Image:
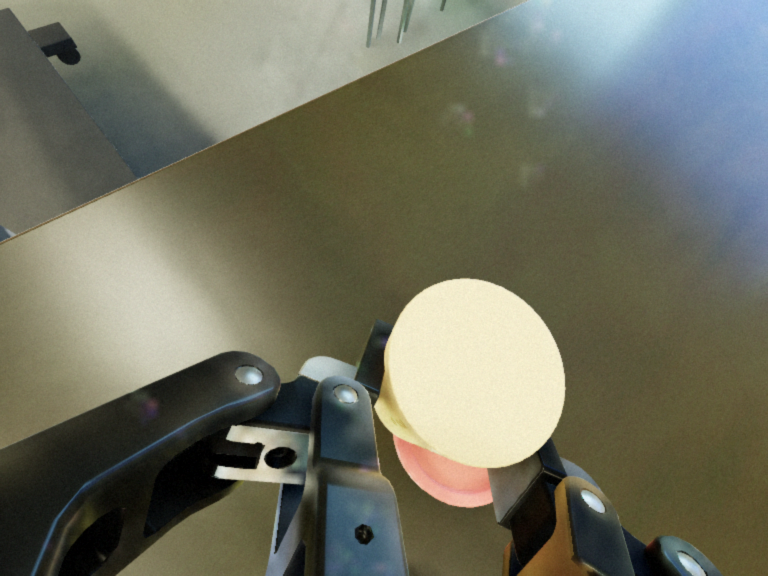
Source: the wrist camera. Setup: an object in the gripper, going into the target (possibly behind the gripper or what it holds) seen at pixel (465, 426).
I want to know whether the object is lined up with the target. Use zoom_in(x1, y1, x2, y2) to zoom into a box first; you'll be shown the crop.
zoom_in(240, 210, 560, 530)
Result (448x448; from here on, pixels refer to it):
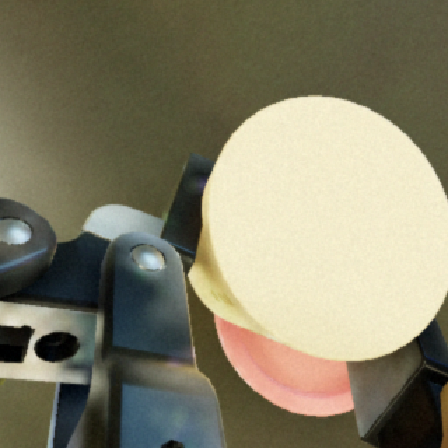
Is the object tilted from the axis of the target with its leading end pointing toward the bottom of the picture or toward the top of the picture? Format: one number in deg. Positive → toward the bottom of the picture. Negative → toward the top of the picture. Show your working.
Leading end at (252, 251)
50 mm back along its center line: (331, 217)
If it were straight, that would be at (324, 230)
The difference has a component of 12.4 px toward the top of the picture
At about 5.78 px/mm, that's 12.4 / 5.78 = 2.1 mm
Its tail end leans asin(2.1 / 50) = 2° that way, so its leading end points toward the bottom of the picture
Answer: 2
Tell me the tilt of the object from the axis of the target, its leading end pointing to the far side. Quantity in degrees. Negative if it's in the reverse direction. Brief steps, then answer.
Leading end at (252, 251)
50 mm back along its center line: (331, 217)
If it were straight, that would be at (324, 230)
The difference has a component of 9.1 px to the far side
At about 5.28 px/mm, that's 9.1 / 5.28 = 1.7 mm
Its tail end leans asin(1.7 / 50) = 2° that way, so its leading end points to the near side
Answer: -2
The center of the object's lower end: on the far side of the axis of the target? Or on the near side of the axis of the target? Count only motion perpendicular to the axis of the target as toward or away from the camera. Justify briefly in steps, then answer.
Leading end at (252, 251), target at (315, 302)
Gap along the axis ≈ 3.1 mm
Pushed straight in, it lands at (249, 252)
Its miss has a component of 59.6 px to the near side
Scale that way ≈ 3.51 px/mm
Offset = 59.6 / 3.51 = 17.0 mm
Answer: near side
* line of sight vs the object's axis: 18°
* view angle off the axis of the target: 21°
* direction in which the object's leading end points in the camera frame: [-0.19, 0.38, 0.91]
